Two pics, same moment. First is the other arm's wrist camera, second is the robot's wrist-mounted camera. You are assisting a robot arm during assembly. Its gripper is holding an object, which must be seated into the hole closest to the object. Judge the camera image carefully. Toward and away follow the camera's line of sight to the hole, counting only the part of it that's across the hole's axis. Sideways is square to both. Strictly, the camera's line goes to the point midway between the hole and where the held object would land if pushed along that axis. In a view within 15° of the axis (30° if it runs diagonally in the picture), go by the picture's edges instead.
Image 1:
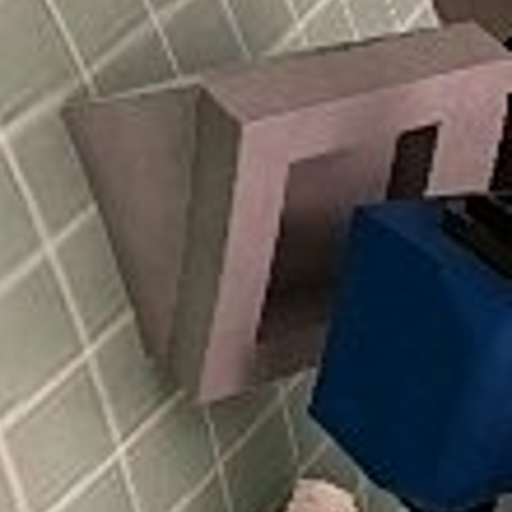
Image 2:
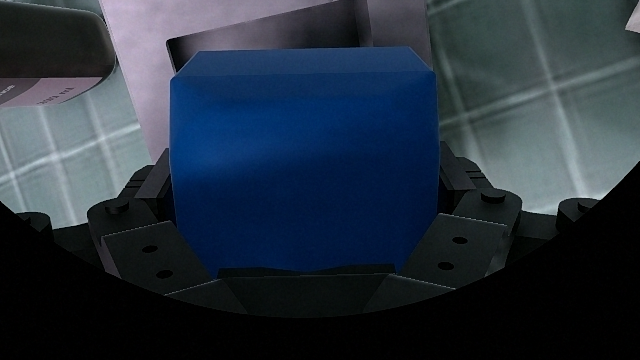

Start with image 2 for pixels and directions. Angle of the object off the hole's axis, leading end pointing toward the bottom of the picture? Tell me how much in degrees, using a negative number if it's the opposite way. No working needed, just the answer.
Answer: 2
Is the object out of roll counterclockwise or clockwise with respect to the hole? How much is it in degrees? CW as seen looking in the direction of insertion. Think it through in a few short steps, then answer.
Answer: Across its leading end, its midline runs from (204, 154) to (408, 149)
Matched to the hole, that would run from (207, 170) to (407, 132)
So it's rolled about 10° clockwise
=> Clockwise, 10°
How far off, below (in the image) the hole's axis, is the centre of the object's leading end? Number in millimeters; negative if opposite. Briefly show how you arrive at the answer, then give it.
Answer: Leading end at (306, 151), hole at (288, 113)
Gap along the axis ≈ 30.8 mm
Pushed straight in, it lands at (288, 121)
Its miss has a component of 8.2 px toward the bottom of the picture
Scale that way ≈ 2.69 px/mm
Offset = 8.2 / 2.69 = 3.0 mm
=> 3.0
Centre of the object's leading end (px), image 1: (399, 303)
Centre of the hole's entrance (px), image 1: (350, 236)
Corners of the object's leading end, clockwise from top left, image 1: (353, 205), (479, 191), (432, 385), (306, 415)
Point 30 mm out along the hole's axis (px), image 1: (403, 301)
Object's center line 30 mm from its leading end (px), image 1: (464, 357)
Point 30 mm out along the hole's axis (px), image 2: (306, 141)
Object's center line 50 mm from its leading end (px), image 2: (307, 222)
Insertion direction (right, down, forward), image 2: [-0.23, -0.39, 0.89]
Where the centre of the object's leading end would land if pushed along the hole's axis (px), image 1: (344, 236)
